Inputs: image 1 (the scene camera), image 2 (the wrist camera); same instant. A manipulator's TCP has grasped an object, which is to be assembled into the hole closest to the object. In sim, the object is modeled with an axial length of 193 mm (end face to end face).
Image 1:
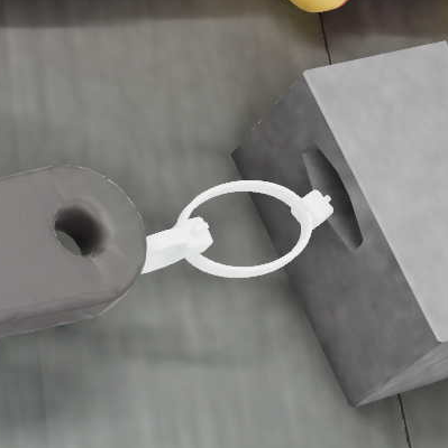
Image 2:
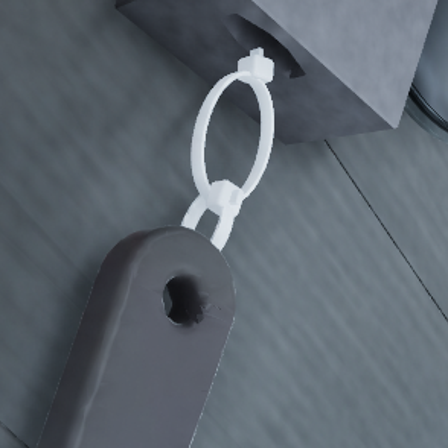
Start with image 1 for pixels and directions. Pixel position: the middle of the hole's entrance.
(332, 196)

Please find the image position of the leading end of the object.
(330, 206)

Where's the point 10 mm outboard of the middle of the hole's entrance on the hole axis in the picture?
(279, 209)

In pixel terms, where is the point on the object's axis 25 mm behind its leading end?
(199, 238)

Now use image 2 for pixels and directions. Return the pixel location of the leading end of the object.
(261, 53)

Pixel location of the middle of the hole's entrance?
(264, 47)

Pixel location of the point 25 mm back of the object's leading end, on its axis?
(218, 183)

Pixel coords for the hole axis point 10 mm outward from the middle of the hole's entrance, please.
(245, 98)

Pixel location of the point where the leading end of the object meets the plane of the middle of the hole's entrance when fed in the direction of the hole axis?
(261, 52)

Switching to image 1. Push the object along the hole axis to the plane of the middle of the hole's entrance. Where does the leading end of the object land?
(330, 206)

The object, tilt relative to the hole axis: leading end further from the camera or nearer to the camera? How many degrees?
2 deg further

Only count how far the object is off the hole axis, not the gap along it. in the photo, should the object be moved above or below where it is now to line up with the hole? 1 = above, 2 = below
1

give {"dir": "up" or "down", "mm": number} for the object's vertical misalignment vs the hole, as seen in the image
{"dir": "down", "mm": 1}

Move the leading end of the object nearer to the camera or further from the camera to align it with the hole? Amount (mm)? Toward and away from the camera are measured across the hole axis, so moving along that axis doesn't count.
1 mm nearer

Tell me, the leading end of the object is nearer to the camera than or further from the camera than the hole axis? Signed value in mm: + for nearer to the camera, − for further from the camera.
-1

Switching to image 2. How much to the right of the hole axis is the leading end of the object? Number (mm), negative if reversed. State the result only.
0
